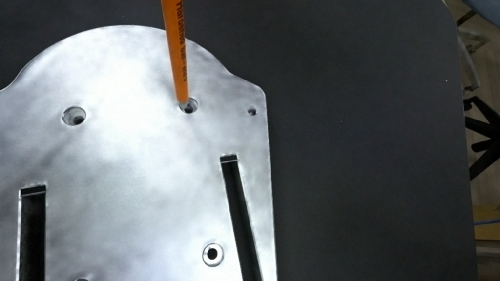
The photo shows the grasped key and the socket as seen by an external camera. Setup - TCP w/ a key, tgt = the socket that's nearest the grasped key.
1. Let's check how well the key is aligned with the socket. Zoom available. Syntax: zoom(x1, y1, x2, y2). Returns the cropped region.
zoom(140, 60, 240, 160)
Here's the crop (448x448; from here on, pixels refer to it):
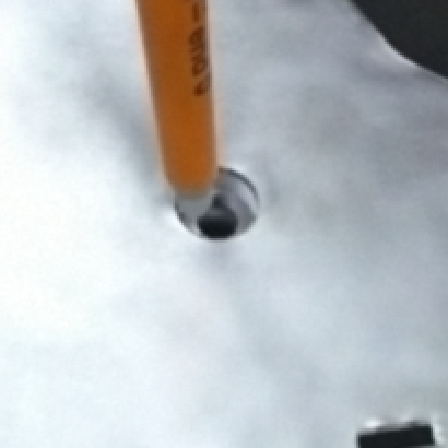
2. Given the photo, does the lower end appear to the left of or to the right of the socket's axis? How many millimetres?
left, 3 mm
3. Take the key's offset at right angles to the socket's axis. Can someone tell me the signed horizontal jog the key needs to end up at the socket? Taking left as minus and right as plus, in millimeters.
+3 mm
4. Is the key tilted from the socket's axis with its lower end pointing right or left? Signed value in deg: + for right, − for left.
2
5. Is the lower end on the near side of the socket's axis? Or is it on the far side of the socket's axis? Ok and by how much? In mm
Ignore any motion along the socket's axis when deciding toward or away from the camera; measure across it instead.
near side, 3 mm
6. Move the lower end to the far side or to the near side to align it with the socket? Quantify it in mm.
far side, 3 mm
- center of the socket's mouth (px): (217, 203)
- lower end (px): (194, 205)
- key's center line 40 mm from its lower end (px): (177, 46)
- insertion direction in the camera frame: [-0.23, 0.33, 0.92]
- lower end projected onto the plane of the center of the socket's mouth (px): (195, 221)
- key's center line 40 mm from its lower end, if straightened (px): (187, 53)
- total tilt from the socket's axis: 2°
